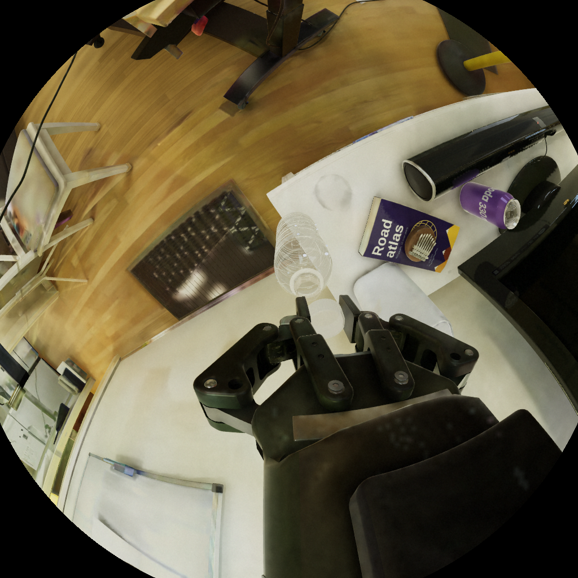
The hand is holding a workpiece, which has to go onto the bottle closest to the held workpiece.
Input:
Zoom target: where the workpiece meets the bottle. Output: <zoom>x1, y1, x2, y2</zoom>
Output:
<zoom>260, 240, 360, 340</zoom>
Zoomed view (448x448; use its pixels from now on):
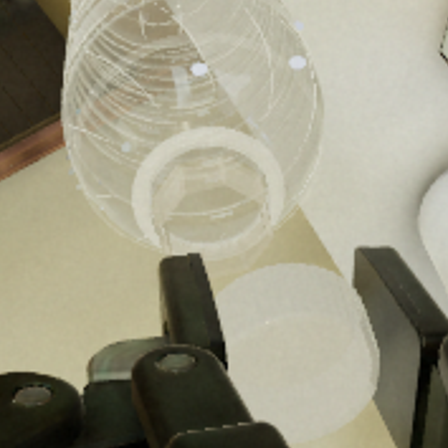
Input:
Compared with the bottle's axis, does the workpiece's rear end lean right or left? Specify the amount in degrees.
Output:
right, 0.2°
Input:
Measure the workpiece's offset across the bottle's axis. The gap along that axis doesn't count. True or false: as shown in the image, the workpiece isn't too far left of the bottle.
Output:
True
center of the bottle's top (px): (215, 231)
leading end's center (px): (282, 332)
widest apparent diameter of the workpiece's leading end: 170 px
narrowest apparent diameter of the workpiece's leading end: 130 px
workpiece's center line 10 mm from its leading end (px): (292, 370)
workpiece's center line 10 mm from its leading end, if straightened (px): (291, 370)
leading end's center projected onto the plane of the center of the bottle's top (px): (257, 228)
